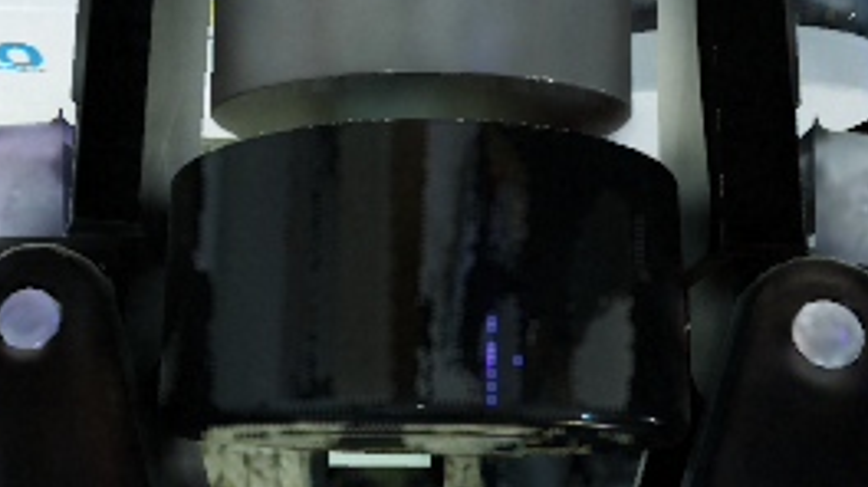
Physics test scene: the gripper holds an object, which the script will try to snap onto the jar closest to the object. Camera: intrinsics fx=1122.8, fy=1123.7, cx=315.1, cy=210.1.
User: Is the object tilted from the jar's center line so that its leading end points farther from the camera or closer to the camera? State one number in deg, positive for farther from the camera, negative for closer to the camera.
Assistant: 7
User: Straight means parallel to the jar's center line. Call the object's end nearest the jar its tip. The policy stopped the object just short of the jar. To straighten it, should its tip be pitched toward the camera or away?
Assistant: Its tip should be pitched toward the camera.
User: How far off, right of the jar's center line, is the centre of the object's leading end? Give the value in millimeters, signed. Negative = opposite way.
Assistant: 0.1
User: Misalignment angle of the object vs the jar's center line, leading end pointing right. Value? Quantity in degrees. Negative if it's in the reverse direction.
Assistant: 0
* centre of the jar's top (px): [417, 124]
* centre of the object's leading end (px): [418, 199]
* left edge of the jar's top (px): [211, 125]
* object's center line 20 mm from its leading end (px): [418, 424]
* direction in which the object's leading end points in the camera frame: [0.02, -0.97, 0.25]
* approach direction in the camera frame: [0.02, -0.99, 0.13]
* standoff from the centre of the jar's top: 7.4 mm
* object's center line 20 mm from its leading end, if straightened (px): [417, 424]
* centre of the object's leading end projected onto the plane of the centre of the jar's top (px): [419, 119]
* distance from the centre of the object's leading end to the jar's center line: 2.3 mm
